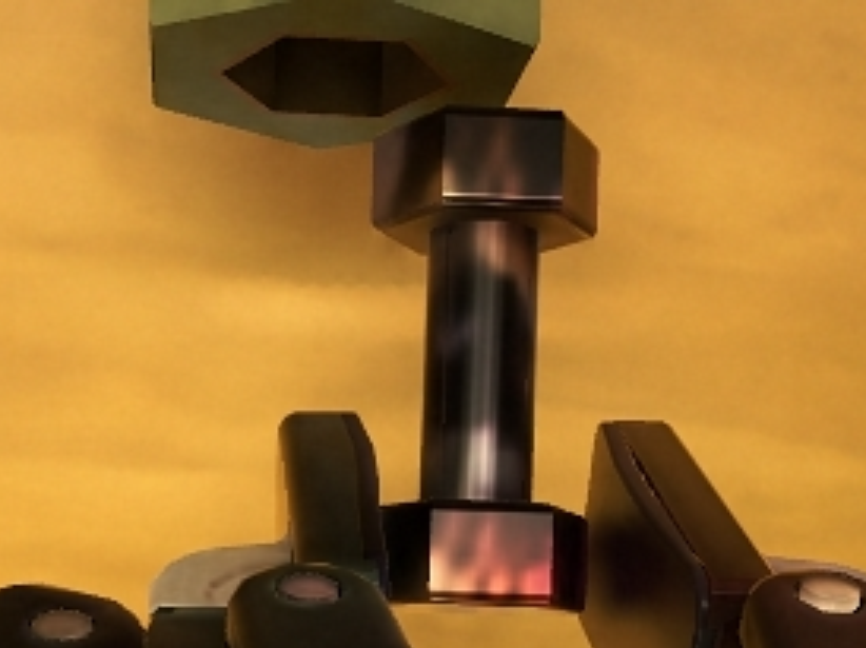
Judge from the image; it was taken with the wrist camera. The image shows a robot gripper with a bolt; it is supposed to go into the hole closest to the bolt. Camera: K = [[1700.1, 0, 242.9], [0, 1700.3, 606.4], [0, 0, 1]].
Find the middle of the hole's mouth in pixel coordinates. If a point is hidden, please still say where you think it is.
(335, 78)
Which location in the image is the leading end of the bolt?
(487, 132)
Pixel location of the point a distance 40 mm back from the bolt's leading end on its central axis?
(474, 528)
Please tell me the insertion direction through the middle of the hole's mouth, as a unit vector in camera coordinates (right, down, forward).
[0.04, -1.00, 0.07]
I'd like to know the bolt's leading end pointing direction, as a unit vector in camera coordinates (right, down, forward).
[0.04, -1.00, 0.05]
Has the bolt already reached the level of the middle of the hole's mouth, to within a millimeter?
No
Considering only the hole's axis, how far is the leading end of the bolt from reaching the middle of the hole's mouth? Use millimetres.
6.7 mm
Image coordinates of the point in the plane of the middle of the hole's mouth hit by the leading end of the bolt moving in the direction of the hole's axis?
(489, 67)
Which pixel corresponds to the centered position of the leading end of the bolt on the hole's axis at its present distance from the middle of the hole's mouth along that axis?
(332, 142)
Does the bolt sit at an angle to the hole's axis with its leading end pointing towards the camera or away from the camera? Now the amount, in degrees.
Towards, 1 degree
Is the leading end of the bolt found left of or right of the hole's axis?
Right
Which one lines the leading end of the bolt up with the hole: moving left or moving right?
Left
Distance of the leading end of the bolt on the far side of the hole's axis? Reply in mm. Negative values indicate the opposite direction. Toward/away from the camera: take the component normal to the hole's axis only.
-3.3
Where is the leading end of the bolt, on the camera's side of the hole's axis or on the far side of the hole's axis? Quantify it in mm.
Camera's side, 3.3 mm
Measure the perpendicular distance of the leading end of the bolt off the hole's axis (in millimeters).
16.0 mm
